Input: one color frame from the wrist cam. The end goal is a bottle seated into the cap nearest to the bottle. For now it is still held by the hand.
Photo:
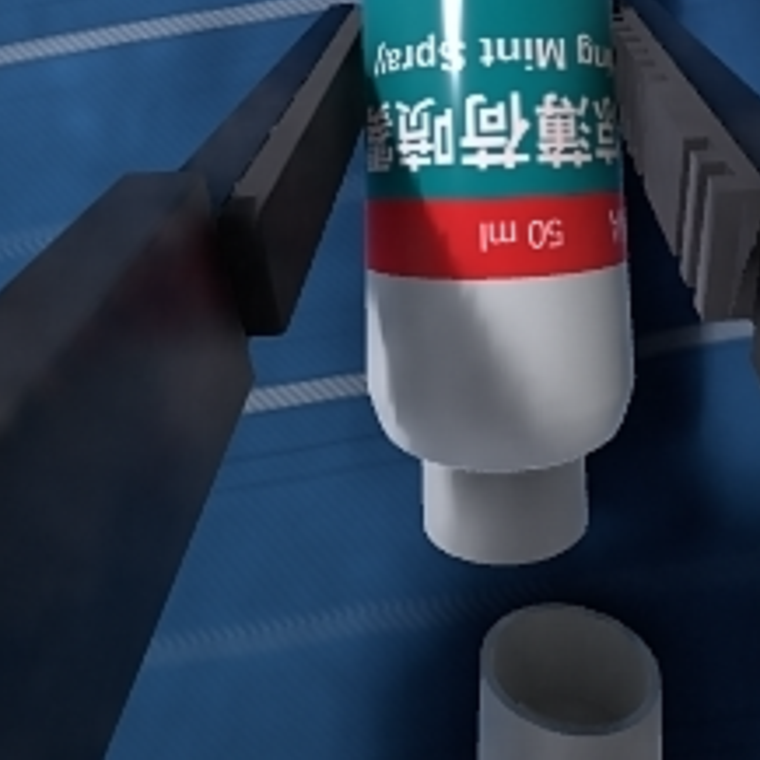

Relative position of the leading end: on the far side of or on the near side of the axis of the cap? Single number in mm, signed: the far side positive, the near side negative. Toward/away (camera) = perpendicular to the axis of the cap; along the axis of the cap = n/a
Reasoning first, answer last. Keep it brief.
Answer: Leading end at (505, 515), cap at (569, 661)
Gap along the axis ≈ 23.9 mm
Pushed straight in, it lands at (500, 730)
Its miss has a component of 77.2 px to the near side
Scale that way ≈ 6.03 px/mm
Offset = 77.2 / 6.03 = 12.8 mm
Answer: -12.8
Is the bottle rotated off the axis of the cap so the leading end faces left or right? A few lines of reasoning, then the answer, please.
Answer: Leading end at (505, 515)
50 mm back along its center line: (490, 119)
If it were straight, that would be at (514, 120)
The difference has a component of 22.9 px left
At about 7.29 px/mm, that's 22.9 / 7.29 = 3.1 mm
Its rear end leans asin(3.1 / 50) = 4° that way, so its leading end points right
Answer: right
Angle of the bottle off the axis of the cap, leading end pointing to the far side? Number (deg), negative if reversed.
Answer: 1
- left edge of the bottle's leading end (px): (425, 513)
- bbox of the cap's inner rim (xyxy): [491, 609, 650, 726]
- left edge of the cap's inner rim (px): (490, 652)
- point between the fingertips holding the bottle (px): (487, 37)
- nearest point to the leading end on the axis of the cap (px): (570, 475)
